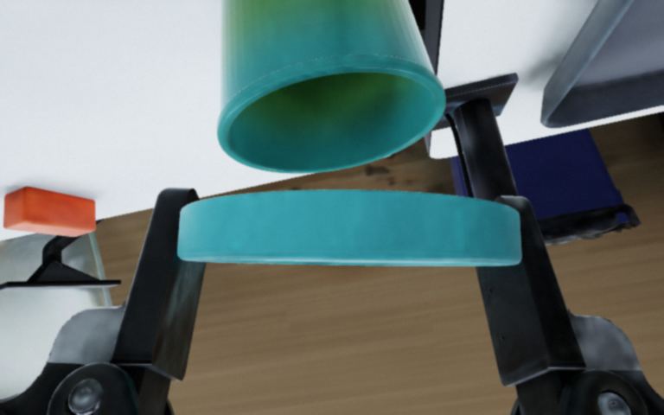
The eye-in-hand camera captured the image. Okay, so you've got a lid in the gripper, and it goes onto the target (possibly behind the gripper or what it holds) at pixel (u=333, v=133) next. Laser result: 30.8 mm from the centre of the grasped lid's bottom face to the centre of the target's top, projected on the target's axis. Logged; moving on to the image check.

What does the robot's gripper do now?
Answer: Tilt the lid's tail end 10° right and 5° closer to the camera, pivoting on its leading end. Move the lid 20.0 mm farther from the camera. Then slide it straight on.

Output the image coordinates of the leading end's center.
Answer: [347, 219]

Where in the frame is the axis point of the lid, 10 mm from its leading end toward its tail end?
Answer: [346, 263]

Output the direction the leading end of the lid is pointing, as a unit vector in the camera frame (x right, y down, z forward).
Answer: [0.02, -0.99, 0.15]

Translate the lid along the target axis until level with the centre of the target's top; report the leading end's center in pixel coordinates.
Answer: [326, 100]

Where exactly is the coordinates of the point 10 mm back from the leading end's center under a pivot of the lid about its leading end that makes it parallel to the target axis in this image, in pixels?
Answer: [354, 262]

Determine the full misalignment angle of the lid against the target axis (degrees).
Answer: 11°
